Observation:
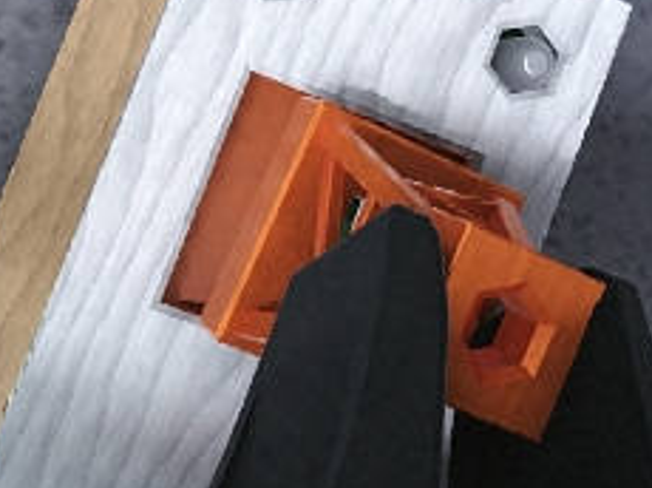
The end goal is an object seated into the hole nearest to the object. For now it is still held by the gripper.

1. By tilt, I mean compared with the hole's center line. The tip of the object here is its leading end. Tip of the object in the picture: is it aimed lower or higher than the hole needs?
higher

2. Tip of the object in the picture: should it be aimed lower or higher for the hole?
lower

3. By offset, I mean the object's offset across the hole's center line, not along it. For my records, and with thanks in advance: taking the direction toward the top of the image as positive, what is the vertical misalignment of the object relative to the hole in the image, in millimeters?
-2.5 mm

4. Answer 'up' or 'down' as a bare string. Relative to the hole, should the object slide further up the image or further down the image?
up

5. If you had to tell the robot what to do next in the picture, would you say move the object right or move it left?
I'd say move it left.

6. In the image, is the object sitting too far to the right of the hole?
Yes

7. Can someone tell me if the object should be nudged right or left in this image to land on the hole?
It should be nudged left.

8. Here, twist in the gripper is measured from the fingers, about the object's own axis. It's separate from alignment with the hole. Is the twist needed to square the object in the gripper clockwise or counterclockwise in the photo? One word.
counterclockwise

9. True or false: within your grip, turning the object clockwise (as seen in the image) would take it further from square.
True

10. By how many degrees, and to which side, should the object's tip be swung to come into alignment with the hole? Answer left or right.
11 degrees, right

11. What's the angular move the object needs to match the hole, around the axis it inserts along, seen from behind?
3 degrees counterclockwise

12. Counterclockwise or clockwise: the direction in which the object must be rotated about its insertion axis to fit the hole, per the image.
counterclockwise
